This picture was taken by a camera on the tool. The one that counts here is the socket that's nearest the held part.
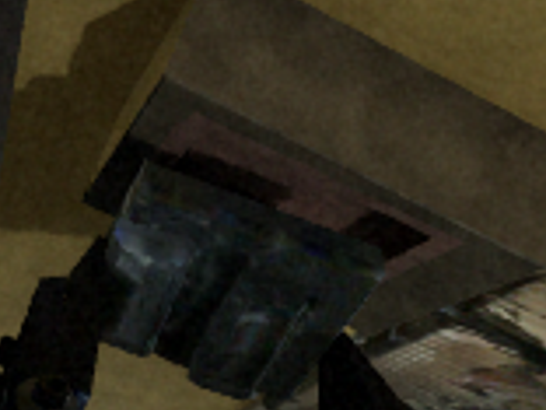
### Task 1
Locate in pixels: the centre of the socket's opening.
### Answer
(283, 215)
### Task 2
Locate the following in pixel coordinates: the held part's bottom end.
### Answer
(221, 271)
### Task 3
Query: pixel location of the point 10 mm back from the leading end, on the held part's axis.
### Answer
(219, 301)
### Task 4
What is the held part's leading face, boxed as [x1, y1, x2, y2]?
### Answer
[79, 159, 372, 369]
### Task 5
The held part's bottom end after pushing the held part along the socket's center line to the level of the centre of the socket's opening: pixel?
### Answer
(251, 191)
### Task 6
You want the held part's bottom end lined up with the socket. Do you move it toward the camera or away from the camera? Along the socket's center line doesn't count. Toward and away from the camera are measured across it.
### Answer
Away
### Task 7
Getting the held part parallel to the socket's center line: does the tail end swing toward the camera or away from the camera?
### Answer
Away
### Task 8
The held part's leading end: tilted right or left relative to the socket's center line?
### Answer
Left
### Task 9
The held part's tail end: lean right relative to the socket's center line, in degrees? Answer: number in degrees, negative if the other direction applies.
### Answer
11.5
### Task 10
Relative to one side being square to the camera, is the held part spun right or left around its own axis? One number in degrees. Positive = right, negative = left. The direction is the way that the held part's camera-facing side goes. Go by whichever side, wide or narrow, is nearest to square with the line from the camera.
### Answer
22.4
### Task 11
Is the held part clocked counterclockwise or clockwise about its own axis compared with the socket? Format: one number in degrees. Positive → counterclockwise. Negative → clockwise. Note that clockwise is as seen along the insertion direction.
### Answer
0.9
